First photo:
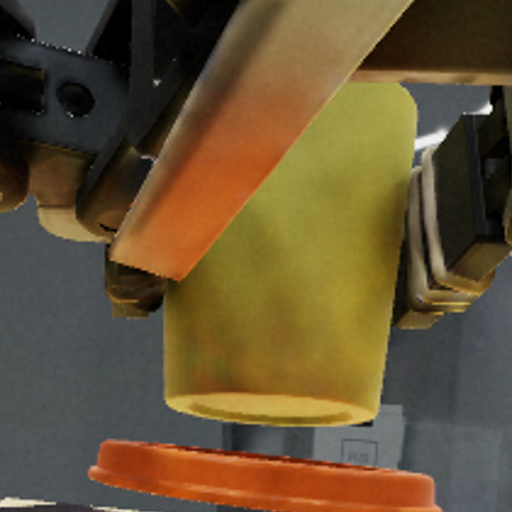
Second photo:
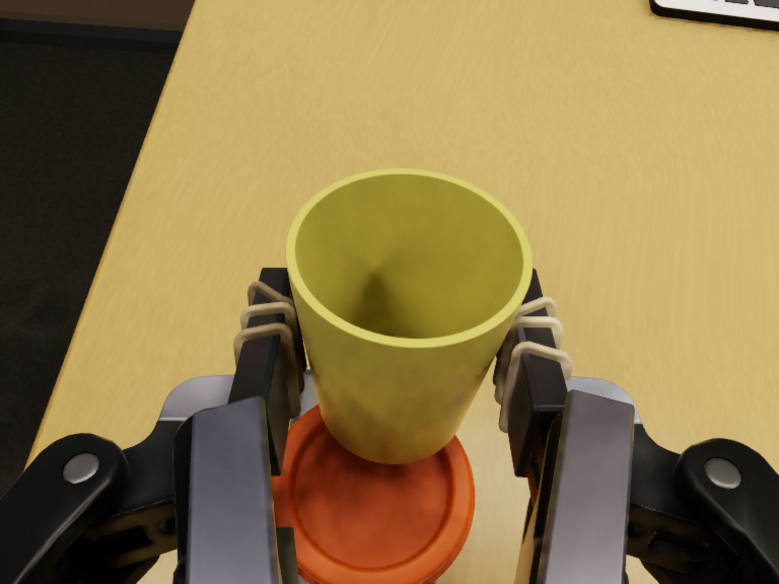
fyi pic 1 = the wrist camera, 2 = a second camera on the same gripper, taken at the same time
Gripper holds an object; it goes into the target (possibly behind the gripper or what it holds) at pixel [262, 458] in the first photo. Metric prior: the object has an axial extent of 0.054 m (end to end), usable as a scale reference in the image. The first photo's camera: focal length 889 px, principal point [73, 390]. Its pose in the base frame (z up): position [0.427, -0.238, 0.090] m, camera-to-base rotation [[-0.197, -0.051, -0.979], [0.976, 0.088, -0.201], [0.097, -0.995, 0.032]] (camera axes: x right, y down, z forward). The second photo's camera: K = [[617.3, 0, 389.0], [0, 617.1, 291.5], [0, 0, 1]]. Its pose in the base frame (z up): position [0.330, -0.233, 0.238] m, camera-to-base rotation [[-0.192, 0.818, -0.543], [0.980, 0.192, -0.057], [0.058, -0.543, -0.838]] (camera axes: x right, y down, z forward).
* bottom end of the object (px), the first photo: [268, 411]
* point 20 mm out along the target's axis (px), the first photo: [273, 328]
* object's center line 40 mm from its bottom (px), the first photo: [281, 194]
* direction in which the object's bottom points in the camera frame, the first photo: [-0.10, 0.98, -0.16]
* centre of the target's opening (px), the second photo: [372, 481]
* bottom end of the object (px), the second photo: [392, 397]
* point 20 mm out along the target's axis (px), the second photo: [375, 455]
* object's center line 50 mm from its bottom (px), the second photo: [408, 260]
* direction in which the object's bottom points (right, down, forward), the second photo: [-0.06, 0.64, 0.76]
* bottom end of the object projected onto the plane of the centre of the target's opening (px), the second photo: [390, 409]
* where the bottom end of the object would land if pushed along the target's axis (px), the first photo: [264, 455]
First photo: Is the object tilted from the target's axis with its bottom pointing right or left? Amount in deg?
right, 1°
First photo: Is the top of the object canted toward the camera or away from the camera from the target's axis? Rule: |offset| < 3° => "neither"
away
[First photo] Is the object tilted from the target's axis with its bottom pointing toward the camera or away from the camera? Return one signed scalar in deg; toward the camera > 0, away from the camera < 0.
+7
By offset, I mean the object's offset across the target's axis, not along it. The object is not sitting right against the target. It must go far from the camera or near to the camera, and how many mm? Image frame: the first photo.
Near to the camera, by 19.3 mm.
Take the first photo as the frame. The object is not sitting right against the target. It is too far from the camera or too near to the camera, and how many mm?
Too far from the camera, by 19.3 mm.
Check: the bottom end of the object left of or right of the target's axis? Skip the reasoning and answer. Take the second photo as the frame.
right
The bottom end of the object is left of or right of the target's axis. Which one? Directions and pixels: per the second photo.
right
